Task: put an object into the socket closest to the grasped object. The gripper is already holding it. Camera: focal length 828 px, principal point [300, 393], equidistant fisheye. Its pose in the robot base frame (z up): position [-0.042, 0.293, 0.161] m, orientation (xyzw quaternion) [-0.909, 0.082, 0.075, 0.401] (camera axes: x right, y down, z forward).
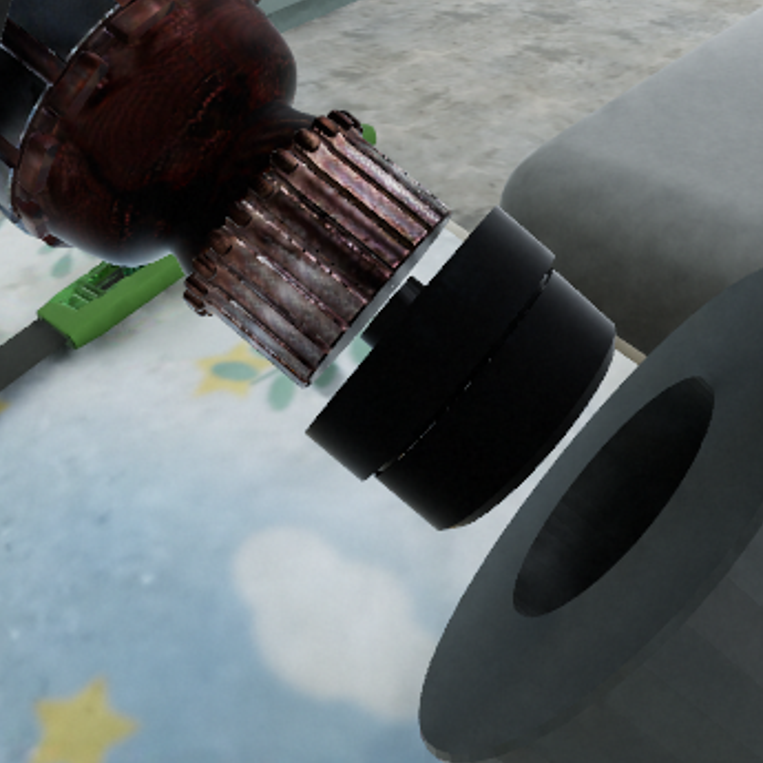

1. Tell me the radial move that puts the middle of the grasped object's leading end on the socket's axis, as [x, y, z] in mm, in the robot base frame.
[0.2, 0.0, 0.2]
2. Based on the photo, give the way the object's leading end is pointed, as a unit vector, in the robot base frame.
[0.61, -0.54, -0.59]
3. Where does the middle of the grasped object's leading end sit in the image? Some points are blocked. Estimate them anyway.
[532, 433]
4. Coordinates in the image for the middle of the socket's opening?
[610, 494]
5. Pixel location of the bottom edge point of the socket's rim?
[514, 607]
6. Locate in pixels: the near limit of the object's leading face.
[555, 452]
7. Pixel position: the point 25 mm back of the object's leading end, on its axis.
[337, 266]
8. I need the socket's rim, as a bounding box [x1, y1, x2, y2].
[513, 376, 714, 616]
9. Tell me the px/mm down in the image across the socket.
10.1
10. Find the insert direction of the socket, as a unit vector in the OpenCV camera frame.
[0.78, 0.62, -0.07]
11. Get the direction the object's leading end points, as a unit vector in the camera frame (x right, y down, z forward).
[0.76, 0.65, -0.05]
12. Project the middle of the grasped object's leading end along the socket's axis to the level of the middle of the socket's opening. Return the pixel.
[608, 495]
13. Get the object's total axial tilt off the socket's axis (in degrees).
2
